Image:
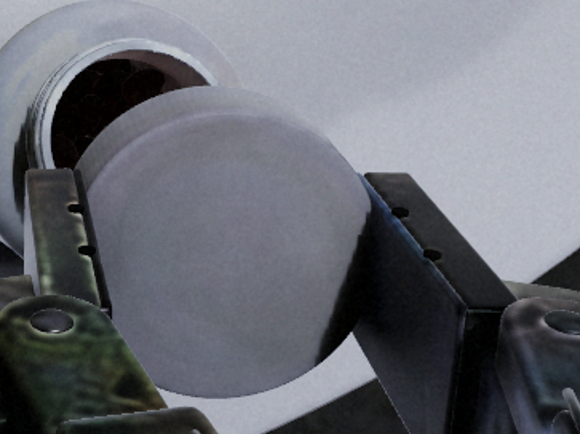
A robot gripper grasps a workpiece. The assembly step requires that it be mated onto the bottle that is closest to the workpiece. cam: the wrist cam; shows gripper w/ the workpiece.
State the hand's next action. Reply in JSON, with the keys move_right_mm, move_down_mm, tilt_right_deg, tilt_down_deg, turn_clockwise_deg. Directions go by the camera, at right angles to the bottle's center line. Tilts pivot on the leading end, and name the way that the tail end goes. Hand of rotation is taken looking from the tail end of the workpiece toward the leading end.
{"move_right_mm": 0.0, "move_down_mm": -12.5, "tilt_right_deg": 2, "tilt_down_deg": -20, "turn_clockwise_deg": 0}
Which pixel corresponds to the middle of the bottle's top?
(140, 139)
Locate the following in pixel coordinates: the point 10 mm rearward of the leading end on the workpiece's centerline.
(222, 257)
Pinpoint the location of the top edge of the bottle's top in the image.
(138, 38)
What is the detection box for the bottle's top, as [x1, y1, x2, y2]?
[41, 40, 238, 240]
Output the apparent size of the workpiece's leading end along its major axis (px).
297 px
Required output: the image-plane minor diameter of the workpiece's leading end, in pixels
273 px
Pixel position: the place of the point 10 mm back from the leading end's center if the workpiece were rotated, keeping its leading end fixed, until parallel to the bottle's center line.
(226, 230)
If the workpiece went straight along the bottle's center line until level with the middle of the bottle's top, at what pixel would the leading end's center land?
(142, 214)
